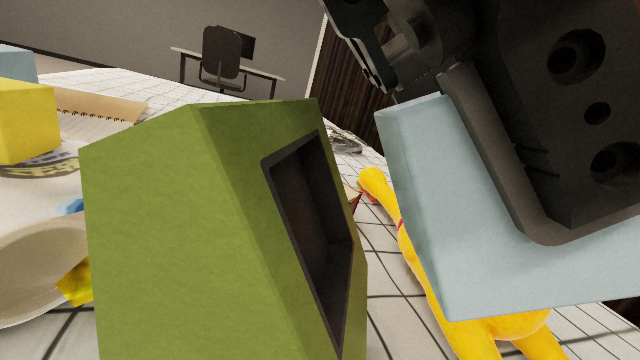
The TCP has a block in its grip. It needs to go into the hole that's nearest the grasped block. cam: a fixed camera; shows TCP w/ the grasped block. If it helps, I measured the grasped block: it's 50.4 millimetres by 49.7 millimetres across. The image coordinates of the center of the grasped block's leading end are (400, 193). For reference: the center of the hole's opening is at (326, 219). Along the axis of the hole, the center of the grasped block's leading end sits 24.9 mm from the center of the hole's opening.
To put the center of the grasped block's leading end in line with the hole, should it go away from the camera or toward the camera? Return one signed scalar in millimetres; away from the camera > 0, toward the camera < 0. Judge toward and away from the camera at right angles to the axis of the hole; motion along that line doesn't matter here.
0.6

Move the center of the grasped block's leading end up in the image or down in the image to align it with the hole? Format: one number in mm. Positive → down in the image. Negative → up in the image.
3.4

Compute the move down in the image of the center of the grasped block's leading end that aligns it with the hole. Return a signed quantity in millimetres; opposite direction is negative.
3.4

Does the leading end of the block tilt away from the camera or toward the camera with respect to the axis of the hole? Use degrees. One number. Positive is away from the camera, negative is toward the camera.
-4

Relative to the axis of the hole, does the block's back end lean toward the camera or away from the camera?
away

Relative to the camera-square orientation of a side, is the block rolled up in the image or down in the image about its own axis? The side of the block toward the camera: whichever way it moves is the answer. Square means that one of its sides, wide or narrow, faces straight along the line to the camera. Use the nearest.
down
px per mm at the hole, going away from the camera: 0.9
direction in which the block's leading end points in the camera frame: [-0.94, 0.27, 0.20]
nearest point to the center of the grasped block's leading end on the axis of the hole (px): (403, 204)
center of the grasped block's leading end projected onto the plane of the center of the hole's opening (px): (323, 209)
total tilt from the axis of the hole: 5 deg
